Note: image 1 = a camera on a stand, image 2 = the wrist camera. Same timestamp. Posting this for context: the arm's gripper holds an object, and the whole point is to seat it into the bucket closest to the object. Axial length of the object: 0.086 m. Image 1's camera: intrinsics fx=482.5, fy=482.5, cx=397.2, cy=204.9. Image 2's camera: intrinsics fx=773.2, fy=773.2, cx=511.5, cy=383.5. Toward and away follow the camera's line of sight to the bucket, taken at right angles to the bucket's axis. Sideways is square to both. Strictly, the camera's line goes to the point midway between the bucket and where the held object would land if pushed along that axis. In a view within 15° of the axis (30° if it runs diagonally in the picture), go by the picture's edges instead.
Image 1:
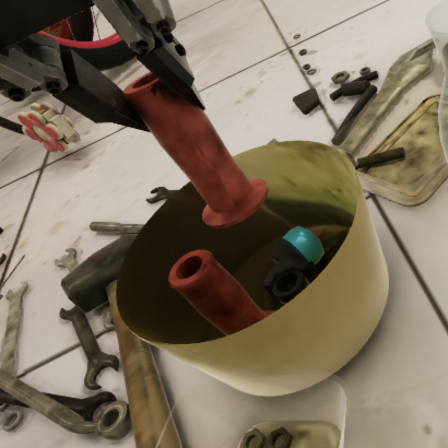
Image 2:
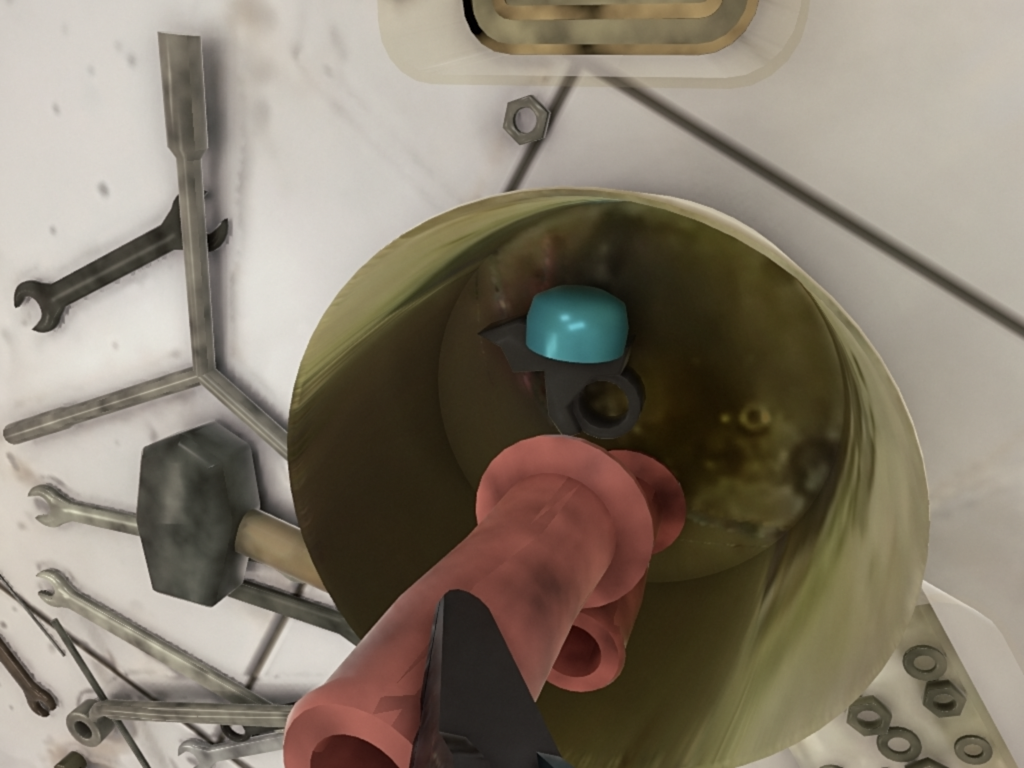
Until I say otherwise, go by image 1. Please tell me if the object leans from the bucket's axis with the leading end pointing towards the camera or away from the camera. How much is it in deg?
Towards, 5.2 deg
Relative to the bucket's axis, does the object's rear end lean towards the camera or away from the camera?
Away
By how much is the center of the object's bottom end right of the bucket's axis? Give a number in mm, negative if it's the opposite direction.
8
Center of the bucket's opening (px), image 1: (237, 226)
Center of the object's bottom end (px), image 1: (237, 204)
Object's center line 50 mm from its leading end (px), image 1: (189, 137)
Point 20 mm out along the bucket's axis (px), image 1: (220, 204)
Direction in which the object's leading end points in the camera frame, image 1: [0.33, 0.73, 0.60]
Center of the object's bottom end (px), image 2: (564, 519)
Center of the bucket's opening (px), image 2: (568, 518)
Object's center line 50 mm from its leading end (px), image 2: (474, 638)
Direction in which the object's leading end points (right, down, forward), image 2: [0.38, -0.27, 0.88]
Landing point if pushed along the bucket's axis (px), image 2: (578, 492)
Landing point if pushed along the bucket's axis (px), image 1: (248, 218)
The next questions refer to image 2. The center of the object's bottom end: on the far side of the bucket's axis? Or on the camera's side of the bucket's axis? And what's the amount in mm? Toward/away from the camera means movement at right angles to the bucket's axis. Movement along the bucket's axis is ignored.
Camera's side, 8 mm
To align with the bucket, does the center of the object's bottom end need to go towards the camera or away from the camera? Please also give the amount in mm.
Away, 8 mm
